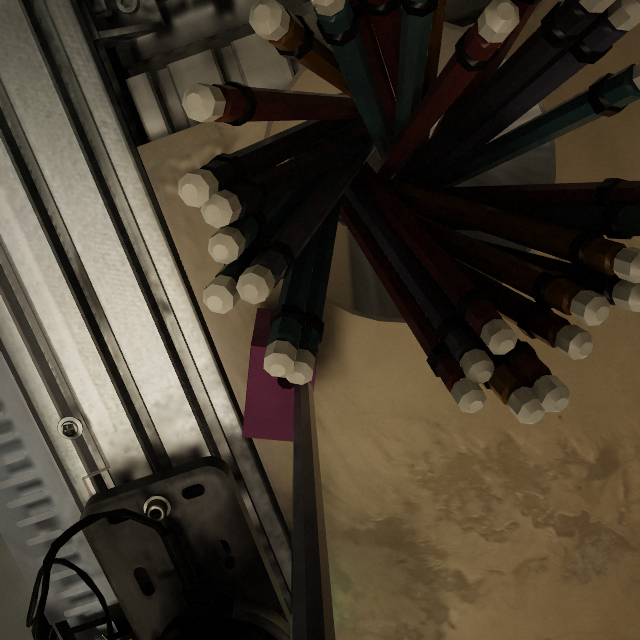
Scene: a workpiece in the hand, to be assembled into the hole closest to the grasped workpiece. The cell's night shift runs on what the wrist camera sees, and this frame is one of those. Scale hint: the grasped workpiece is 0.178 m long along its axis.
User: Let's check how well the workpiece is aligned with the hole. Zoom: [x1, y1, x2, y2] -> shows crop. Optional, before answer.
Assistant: [240, 330, 350, 440]
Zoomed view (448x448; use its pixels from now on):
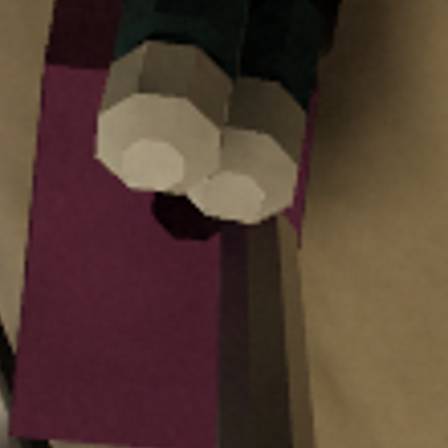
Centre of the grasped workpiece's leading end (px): (257, 239)
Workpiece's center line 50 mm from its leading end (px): (264, 426)
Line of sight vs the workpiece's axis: 15.4 degrees
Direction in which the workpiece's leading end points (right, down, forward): [-0.03, -0.17, 0.98]
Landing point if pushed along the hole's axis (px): (253, 174)
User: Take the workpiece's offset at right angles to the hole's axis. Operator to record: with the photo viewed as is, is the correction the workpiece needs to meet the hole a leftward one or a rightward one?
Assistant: Leftward
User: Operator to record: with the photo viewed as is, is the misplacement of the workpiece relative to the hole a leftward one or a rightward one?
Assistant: Rightward
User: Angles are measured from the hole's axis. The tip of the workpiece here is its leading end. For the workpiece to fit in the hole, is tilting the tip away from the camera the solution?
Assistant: No
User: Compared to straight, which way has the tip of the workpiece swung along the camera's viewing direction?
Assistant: Away from the camera
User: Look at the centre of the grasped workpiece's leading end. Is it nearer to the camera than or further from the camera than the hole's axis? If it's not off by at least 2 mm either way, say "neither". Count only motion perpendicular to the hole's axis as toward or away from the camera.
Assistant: Nearer
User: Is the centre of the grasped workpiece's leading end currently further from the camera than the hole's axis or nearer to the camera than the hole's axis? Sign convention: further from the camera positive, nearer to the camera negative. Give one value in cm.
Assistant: -0.26
